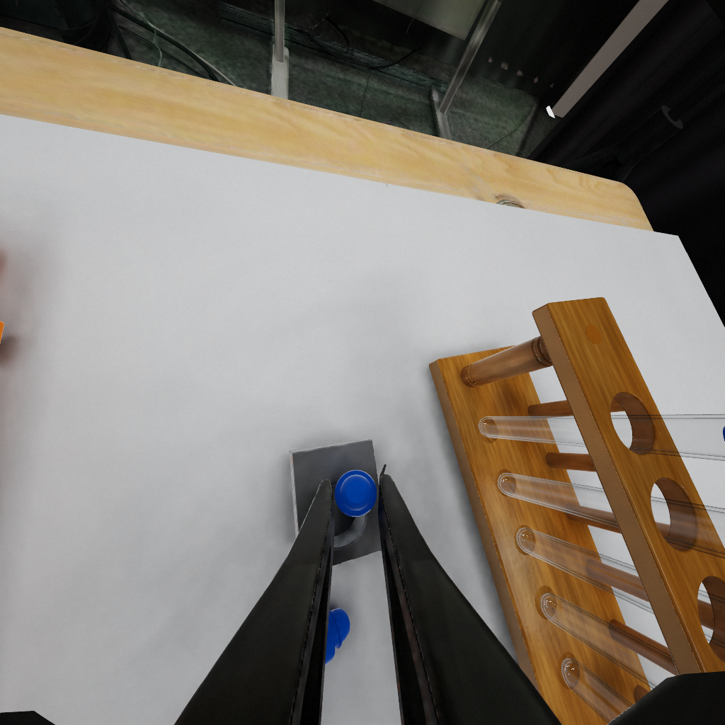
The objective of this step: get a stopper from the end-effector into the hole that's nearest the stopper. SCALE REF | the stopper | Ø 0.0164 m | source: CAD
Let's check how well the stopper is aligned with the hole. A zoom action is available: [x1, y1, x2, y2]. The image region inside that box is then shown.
[260, 410, 440, 590]
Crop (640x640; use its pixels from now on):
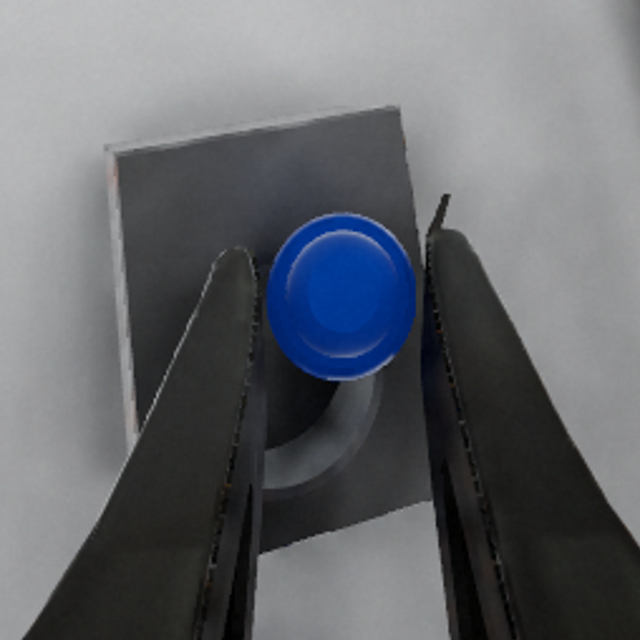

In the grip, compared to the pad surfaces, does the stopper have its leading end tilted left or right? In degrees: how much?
left, 1°

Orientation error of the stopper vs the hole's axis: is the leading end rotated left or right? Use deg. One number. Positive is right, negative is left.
14

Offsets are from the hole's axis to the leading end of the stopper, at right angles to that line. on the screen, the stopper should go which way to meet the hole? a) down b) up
a

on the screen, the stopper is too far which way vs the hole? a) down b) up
b

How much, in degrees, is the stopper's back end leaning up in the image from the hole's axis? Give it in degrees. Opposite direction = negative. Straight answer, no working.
10

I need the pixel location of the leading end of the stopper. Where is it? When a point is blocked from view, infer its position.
[340, 295]

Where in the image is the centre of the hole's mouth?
[283, 376]

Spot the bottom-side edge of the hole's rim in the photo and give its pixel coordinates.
[280, 488]

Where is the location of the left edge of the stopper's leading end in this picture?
[266, 299]

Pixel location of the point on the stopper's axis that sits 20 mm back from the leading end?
[343, 291]

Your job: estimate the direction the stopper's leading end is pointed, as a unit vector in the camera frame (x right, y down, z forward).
[-0.04, 0.46, 0.89]

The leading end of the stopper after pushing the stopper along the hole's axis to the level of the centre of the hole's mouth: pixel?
[331, 289]
